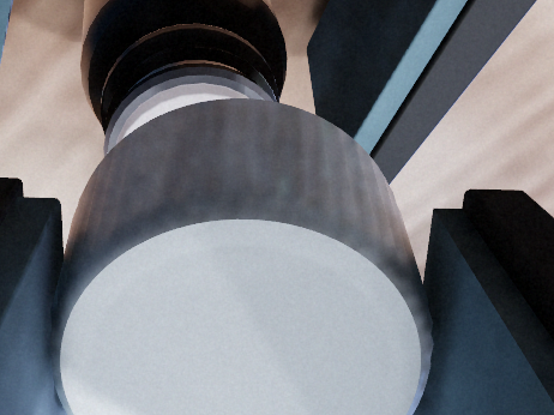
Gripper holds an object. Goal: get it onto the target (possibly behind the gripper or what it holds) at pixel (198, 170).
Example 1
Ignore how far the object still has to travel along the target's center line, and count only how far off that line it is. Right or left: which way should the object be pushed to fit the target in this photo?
It should be pushed to the left.

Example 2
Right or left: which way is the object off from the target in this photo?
It's off to the right.

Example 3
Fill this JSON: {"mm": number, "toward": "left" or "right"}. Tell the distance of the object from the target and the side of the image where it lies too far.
{"mm": 2.1, "toward": "right"}

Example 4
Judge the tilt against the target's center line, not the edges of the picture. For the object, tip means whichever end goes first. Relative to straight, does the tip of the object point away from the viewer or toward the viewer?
away

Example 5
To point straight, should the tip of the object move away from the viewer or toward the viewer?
toward

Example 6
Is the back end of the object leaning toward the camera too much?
Yes

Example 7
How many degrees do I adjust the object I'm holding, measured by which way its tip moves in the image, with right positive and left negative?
-5°

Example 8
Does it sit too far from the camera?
No.
